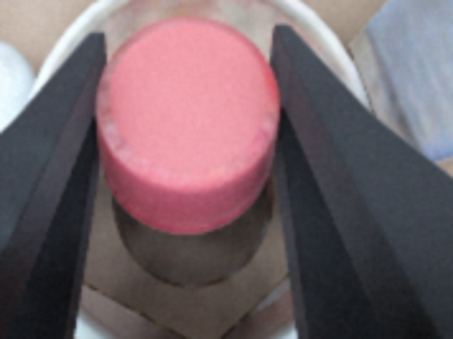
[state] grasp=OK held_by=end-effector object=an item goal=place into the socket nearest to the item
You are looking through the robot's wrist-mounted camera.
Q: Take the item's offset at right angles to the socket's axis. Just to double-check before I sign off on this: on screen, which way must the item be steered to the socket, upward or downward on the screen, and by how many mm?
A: Downward, 7 mm
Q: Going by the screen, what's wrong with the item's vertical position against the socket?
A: It's high
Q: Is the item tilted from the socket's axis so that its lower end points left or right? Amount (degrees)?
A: 0°
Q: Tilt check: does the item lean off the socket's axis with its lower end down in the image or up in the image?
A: down
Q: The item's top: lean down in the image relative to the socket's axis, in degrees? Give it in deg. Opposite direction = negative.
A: -17
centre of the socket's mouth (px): [193, 189]
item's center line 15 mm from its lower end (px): [188, 99]
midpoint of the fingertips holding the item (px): [188, 53]
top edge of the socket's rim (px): [193, 103]
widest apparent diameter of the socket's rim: 184 px
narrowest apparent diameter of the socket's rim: 162 px
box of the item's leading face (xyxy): [99, 62, 272, 235]
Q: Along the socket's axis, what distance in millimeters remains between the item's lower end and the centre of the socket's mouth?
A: Unclear when looking along the axis: roughly 21 to 37 mm. A look from the side would help.
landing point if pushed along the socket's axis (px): [185, 156]
